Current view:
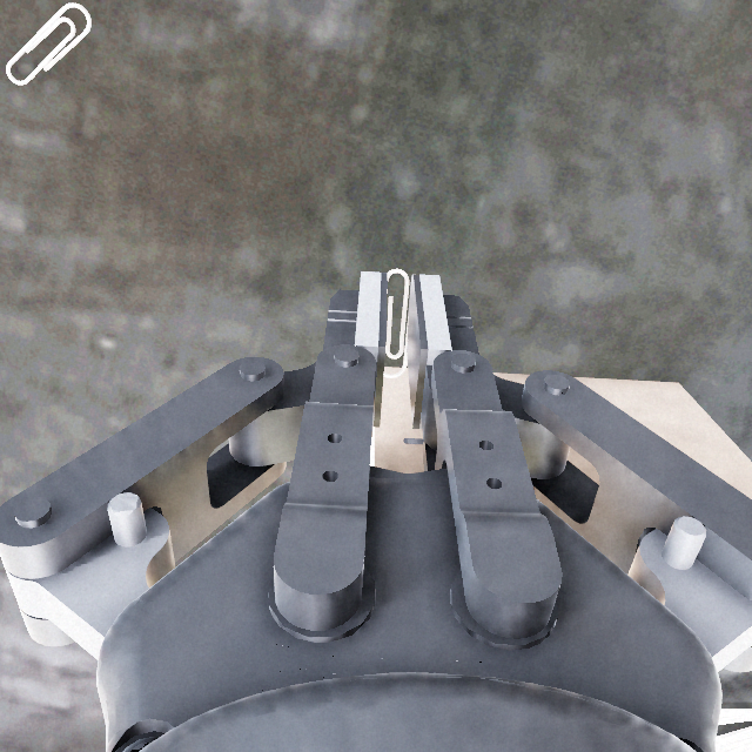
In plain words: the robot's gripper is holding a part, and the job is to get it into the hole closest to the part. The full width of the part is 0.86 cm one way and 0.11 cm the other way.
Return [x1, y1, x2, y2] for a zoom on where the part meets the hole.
[280, 250, 530, 500]
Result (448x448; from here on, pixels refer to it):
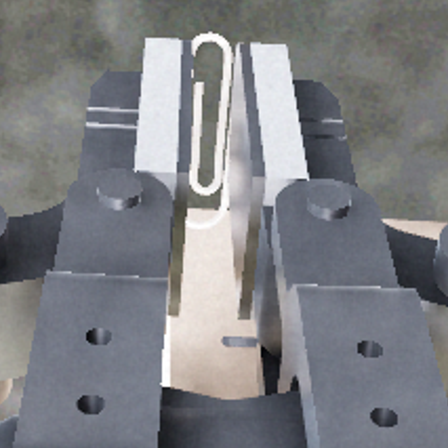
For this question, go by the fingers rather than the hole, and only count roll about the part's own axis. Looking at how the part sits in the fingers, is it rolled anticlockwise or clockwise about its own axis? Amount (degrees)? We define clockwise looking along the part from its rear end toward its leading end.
2 degrees anticlockwise
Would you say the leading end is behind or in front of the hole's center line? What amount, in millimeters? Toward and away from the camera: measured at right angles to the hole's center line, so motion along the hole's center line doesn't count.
9.2 mm behind
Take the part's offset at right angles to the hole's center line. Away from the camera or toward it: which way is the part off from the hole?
away
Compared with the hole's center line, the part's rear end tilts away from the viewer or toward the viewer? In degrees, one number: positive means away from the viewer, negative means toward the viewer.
12
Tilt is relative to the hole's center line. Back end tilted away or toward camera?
away
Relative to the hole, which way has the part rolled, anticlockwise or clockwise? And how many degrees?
2 degrees anticlockwise
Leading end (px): [198, 229]
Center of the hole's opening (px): [261, 342]
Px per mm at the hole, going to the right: 6.8
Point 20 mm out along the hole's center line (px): [273, 218]
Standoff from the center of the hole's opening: 13.2 mm
